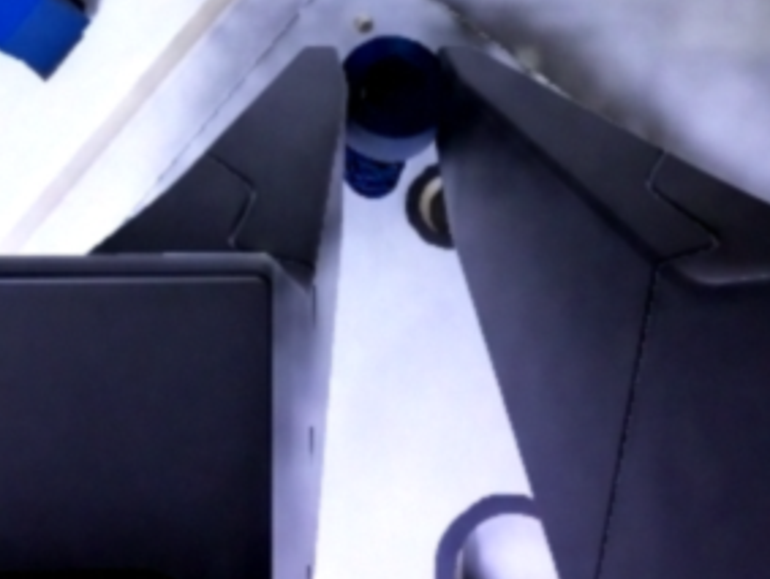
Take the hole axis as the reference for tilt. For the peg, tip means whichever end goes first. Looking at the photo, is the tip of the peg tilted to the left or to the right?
To the left.

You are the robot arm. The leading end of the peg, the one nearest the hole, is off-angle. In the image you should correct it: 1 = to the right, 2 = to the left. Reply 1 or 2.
1

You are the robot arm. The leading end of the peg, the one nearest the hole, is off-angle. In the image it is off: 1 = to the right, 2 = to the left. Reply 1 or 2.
2

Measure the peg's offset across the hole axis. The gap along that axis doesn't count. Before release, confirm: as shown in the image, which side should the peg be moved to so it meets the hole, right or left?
Right

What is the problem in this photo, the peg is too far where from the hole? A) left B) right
A

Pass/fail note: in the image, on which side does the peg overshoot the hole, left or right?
Left

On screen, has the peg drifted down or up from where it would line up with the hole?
Up

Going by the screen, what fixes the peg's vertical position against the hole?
Bring it lower

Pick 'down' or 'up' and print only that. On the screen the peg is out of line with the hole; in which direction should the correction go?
down

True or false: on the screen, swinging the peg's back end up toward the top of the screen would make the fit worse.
True

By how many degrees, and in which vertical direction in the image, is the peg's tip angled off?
10° down
